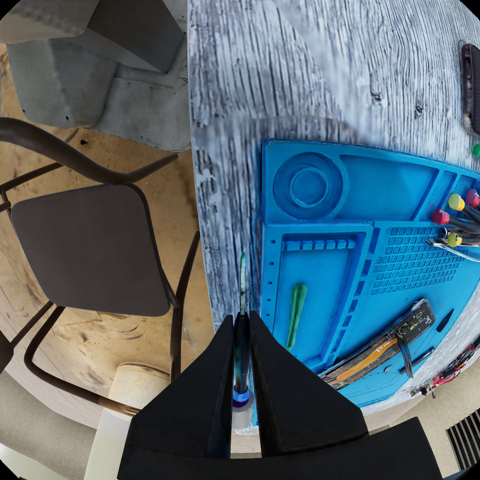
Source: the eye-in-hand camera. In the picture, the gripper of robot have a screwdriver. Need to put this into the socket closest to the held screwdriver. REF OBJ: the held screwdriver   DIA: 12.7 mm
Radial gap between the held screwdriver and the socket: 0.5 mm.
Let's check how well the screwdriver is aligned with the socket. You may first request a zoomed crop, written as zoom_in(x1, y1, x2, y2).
zoom_in(200, 350, 300, 450)
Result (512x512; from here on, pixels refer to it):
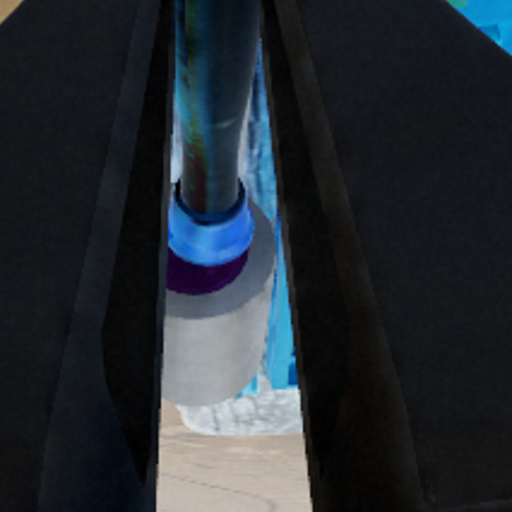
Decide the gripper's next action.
Tilt the screwdriver's rear end 4.8° to the near side, pivoting on its leading end. Move the screwdriver 2.1 mm left. Then push it straight in.
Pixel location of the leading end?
(208, 230)
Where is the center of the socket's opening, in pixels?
(194, 247)
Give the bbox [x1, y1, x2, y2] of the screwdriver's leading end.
[163, 194, 253, 268]
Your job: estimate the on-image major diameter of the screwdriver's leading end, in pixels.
90 px
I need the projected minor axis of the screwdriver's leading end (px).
73 px
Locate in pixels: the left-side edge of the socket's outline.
(147, 247)
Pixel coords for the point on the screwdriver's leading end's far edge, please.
(208, 194)
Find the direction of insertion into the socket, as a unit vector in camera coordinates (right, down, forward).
[0.00, 0.88, 0.47]
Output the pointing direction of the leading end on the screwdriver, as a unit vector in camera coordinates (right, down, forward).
[-0.01, 0.92, 0.39]
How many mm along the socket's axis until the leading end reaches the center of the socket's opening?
7.6 mm
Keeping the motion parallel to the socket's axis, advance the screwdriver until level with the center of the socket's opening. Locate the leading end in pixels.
(208, 248)
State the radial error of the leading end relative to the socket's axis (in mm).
2.1 mm
